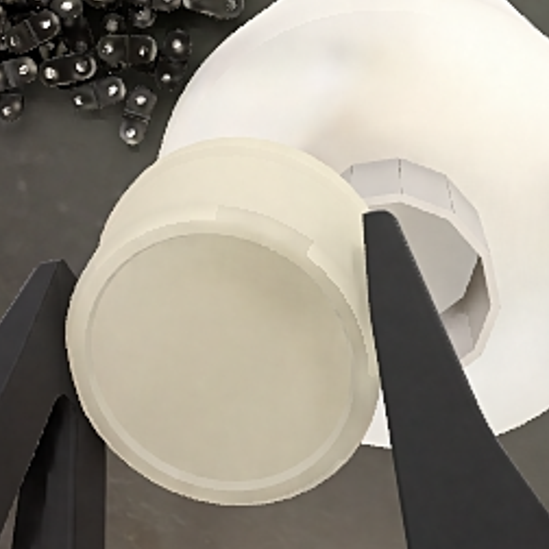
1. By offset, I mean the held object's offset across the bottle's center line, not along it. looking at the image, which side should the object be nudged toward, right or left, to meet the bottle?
right

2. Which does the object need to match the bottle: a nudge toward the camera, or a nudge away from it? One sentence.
It needs a nudge away from the camera.

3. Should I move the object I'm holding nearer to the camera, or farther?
I should move it farther.

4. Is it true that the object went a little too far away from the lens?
No

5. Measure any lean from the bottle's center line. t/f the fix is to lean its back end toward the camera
true
